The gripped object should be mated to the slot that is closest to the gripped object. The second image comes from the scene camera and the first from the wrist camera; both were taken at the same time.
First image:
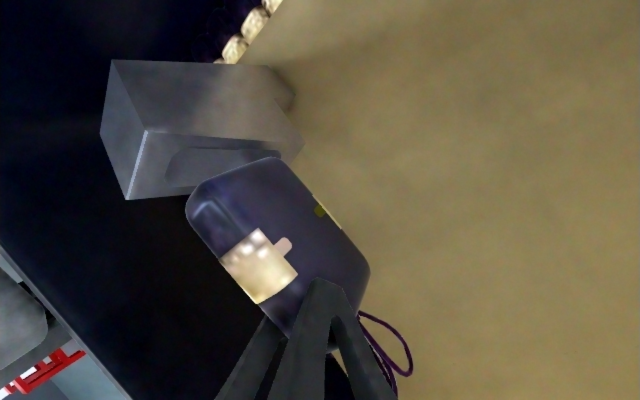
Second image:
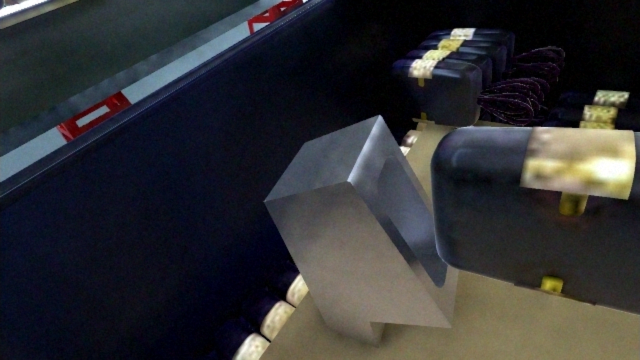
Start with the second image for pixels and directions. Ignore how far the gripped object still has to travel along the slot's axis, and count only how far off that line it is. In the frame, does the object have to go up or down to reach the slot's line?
It has to go down in the frame.
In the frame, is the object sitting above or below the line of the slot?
Above
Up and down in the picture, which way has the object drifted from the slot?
Up
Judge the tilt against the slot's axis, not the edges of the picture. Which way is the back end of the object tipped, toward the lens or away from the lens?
Away from the lens
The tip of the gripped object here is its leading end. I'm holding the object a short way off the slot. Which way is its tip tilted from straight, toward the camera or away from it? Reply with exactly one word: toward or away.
toward
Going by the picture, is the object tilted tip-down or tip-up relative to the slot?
tip-up
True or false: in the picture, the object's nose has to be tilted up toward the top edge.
False
